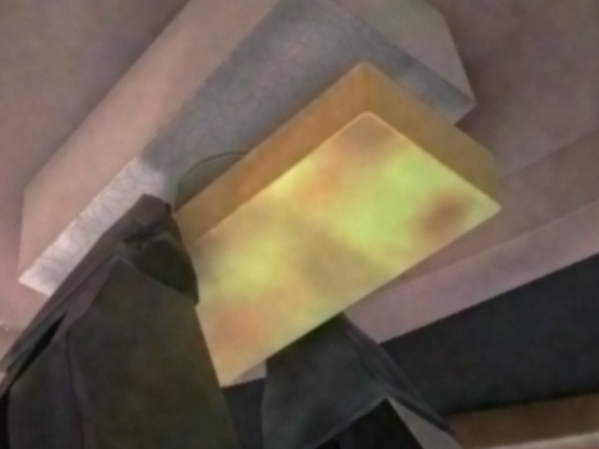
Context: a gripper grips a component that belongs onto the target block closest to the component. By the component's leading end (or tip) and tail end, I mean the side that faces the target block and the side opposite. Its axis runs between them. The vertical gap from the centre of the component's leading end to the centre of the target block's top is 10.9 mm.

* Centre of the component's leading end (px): [238, 252]
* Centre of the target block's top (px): [234, 204]
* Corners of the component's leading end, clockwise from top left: [30, 329], [364, 57], [497, 156], [148, 389]
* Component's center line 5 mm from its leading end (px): [236, 278]
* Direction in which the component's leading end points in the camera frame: [0.09, -0.76, 0.64]
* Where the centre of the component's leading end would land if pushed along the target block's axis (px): [232, 203]
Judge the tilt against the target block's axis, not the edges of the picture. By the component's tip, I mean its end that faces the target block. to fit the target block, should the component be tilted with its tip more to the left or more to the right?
left
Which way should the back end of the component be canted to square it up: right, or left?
It should be canted right.
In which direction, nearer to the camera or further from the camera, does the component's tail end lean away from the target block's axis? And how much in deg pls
Further, 4°
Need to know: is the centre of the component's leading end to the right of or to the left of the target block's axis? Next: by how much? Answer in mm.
Left, 0.3 mm
